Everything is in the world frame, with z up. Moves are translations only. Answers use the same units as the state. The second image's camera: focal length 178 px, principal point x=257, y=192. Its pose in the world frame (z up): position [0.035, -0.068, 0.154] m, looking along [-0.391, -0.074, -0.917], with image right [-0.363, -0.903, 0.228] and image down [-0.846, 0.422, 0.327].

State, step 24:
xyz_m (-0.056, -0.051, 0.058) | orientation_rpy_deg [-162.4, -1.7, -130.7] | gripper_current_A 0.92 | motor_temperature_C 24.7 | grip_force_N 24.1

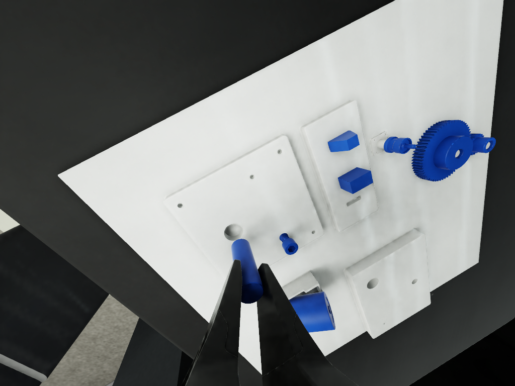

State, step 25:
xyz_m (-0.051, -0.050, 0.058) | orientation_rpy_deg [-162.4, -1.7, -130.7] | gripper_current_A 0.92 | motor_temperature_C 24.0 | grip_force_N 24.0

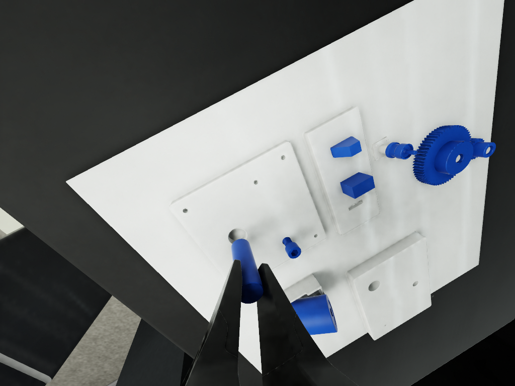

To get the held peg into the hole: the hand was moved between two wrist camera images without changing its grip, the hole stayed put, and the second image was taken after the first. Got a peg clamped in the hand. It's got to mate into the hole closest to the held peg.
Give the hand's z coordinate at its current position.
0.058

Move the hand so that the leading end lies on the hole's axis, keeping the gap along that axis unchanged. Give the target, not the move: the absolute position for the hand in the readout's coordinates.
(-0.049, -0.050, 0.058)
